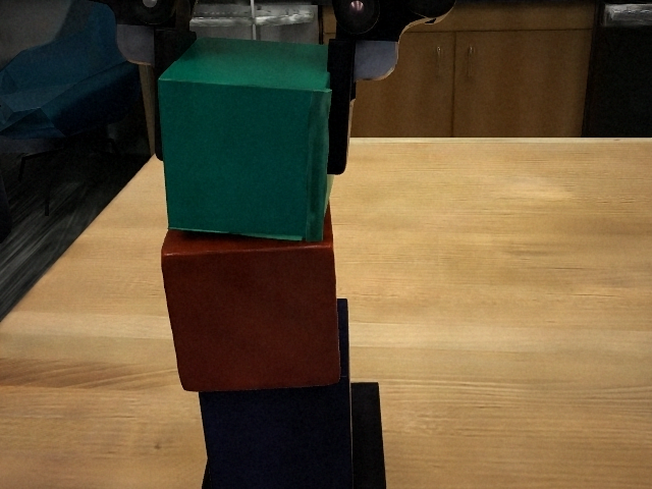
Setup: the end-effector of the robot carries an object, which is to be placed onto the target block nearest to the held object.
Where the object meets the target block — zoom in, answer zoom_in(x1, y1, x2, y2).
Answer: zoom_in(80, 50, 390, 360)
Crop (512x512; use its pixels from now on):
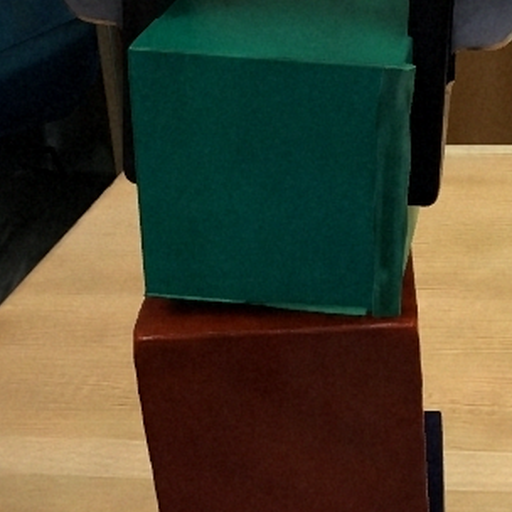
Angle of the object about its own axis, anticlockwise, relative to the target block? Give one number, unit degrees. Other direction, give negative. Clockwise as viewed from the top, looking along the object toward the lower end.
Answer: -8
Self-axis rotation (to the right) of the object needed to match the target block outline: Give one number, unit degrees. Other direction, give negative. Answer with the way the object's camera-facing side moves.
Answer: 8
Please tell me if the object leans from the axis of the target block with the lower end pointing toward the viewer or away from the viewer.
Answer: away
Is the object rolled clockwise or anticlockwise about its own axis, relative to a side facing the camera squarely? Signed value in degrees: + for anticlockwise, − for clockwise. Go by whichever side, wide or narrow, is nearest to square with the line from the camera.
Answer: -11
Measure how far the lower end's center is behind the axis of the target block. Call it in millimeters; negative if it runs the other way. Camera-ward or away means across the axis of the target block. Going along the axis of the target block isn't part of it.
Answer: 0.8
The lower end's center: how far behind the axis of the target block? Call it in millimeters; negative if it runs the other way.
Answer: 0.8
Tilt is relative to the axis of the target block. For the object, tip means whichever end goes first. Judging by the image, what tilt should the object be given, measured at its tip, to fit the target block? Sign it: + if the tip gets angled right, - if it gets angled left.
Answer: 4°
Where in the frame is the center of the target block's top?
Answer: (281, 268)
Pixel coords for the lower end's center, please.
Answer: (293, 252)
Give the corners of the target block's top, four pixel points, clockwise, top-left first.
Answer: (166, 224), (410, 211), (419, 322), (126, 337)
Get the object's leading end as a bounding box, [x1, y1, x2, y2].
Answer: [142, 194, 423, 320]
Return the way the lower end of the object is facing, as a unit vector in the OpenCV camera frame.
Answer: [-0.03, 0.87, 0.50]
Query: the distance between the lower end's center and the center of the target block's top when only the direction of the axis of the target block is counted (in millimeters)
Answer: 2.8
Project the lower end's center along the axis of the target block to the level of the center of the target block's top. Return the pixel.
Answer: (294, 265)
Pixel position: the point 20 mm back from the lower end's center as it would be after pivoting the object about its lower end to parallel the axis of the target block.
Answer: (284, 151)
